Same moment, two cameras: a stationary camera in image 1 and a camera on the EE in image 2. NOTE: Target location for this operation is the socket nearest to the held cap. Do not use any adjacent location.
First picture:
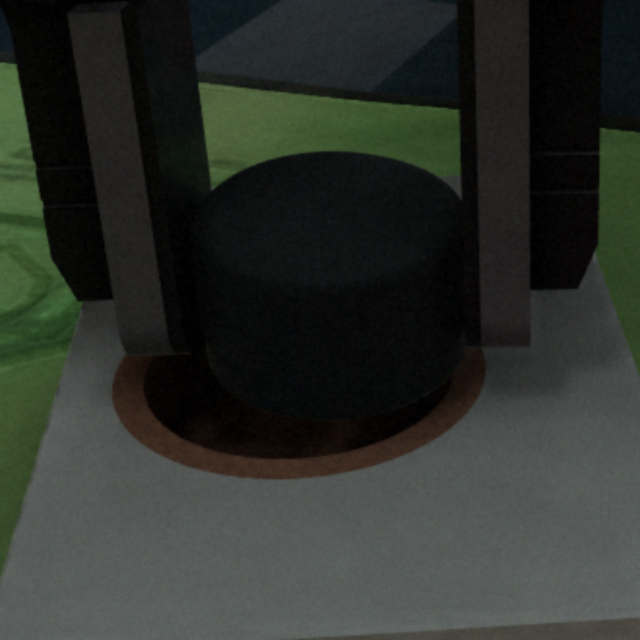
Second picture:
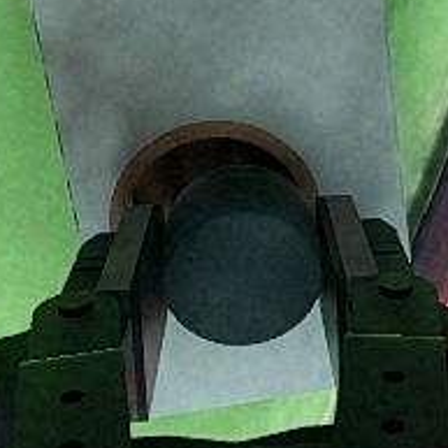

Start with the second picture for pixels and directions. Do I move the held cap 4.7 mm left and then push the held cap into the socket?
No. Swing the held cap's back end 4.5° towards the camera, pivoting on its leading end. Then make that move, and slide it straight in.
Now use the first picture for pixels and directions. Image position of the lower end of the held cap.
(339, 344)
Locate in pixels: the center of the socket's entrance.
(300, 369)
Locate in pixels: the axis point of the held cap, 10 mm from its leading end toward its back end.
(333, 269)
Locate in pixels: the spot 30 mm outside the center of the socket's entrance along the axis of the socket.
(280, 123)
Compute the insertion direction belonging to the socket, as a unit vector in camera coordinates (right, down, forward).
[0.03, 0.87, 0.48]
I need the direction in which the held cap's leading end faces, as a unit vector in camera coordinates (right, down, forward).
[0.03, 0.83, 0.55]
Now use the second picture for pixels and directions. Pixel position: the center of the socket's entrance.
(216, 219)
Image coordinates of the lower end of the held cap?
(240, 228)
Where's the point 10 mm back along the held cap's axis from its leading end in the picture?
(242, 258)
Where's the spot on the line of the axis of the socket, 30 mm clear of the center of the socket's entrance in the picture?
(216, 302)
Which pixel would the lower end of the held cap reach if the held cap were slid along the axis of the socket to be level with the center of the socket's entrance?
(240, 220)
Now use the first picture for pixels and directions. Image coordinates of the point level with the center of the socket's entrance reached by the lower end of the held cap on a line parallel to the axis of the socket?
(340, 371)
